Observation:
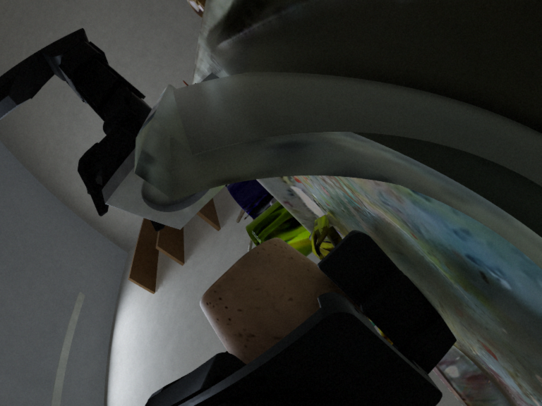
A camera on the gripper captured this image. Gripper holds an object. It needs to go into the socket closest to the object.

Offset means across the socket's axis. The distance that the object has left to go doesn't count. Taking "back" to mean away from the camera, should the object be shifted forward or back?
back
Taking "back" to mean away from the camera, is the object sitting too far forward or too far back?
too far forward
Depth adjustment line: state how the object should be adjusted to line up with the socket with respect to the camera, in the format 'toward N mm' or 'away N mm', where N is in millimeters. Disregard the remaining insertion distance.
away 18 mm
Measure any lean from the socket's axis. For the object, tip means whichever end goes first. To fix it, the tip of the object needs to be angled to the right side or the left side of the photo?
It needs to be angled to the right side.
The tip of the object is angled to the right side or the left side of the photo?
It is angled to the left side.
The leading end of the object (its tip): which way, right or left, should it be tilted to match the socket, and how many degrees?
Right, 5.8°
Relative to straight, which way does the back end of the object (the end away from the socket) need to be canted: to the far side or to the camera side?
Camera side
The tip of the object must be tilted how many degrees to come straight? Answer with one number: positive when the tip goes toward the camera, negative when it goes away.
-5.7°
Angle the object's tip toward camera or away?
away
